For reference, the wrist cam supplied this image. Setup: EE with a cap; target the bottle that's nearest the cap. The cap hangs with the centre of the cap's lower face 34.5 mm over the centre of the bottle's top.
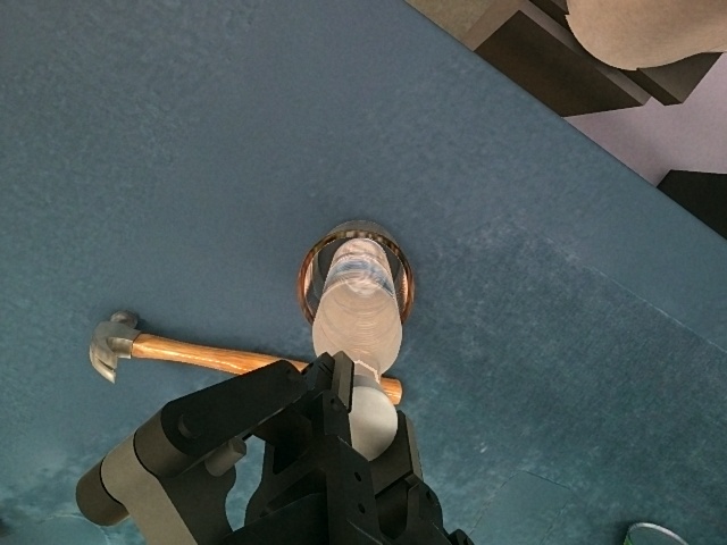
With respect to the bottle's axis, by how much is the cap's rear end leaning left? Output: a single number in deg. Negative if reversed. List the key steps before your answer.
Leading end at (352, 411)
10 mm back along its center line: (356, 422)
If it were straight, that would be at (351, 425)
The difference has a component of 5.0 px right
At about 2.64 px/mm, that's 5.0 / 2.64 = 1.9 mm
Its rear end leans asin(1.9 / 10) = 11° that way, so its leading end points left
Answer: -11
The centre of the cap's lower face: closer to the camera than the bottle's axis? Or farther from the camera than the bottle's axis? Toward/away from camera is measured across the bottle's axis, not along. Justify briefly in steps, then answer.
Leading end at (352, 411), bottle at (354, 384)
Gap along the axis ≈ 34.5 mm
Pushed straight on, it lands at (354, 371)
Its miss has a component of 12.7 px closer to the camera
Scale that way ≈ 1.92 px/mm
Offset = 12.7 / 1.92 = 6.6 mm
Answer: Closer
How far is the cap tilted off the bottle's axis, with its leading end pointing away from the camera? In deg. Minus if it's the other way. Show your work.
Leading end at (352, 411)
10 mm back along its center line: (356, 422)
If it were straight, that would be at (351, 425)
The difference has a component of 3.3 px closer to the camera
At about 2.32 px/mm, that's 3.3 / 2.32 = 1.4 mm
Its rear end leans asin(1.4 / 10) = 8° that way, so its leading end points farther from the camera
Answer: +8
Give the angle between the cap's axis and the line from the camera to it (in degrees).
26°
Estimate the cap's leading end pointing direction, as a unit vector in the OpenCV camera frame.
[-0.19, -0.13, 0.97]
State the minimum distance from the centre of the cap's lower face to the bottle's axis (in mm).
6.6 mm
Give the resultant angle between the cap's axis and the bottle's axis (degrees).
14°
